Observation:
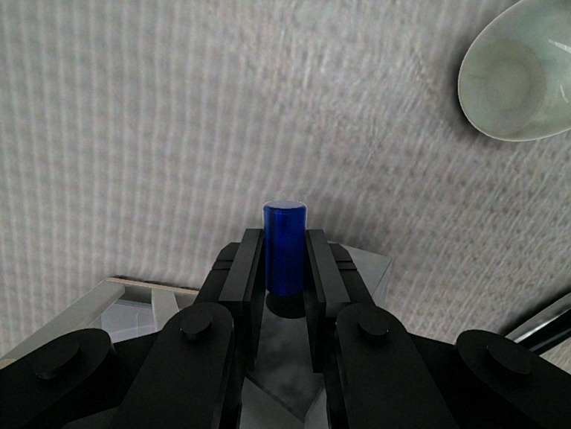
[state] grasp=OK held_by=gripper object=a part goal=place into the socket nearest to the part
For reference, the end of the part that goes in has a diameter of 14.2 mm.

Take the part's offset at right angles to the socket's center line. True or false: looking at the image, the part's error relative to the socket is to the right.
False
